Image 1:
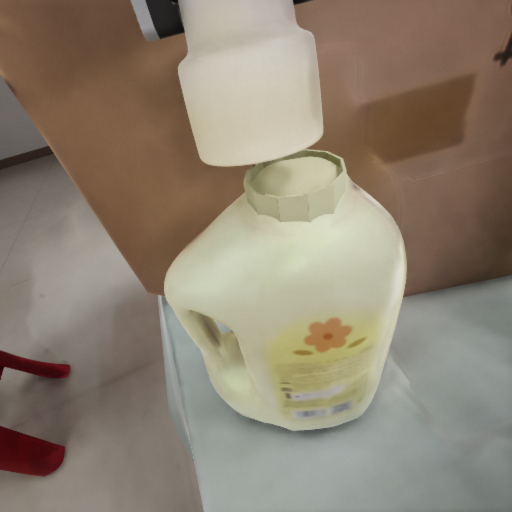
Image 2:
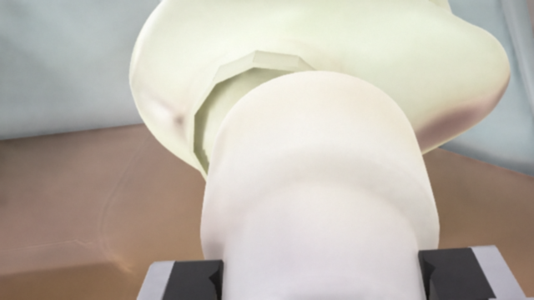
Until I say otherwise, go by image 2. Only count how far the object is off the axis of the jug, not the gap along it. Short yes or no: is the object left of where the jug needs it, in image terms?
No

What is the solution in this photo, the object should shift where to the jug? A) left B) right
A

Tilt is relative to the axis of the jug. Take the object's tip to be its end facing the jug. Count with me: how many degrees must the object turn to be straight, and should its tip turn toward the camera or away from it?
6 degrees, away from the camera.

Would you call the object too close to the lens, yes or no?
Yes

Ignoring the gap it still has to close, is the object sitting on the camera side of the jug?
Yes
